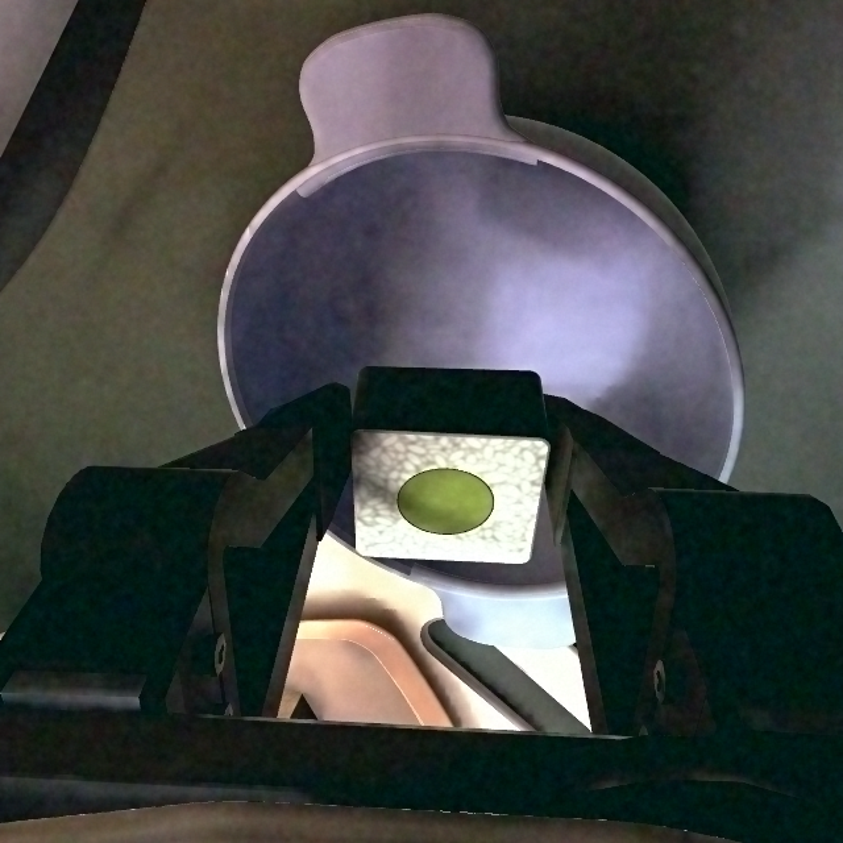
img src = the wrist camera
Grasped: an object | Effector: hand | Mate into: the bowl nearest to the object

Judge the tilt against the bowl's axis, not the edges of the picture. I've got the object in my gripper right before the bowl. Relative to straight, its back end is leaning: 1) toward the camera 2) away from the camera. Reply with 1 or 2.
2
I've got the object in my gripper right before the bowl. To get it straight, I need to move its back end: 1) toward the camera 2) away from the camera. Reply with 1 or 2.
1
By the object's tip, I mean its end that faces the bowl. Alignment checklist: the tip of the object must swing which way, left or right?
right
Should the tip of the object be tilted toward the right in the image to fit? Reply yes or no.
yes
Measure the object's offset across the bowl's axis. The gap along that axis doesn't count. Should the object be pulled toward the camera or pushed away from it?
pulled
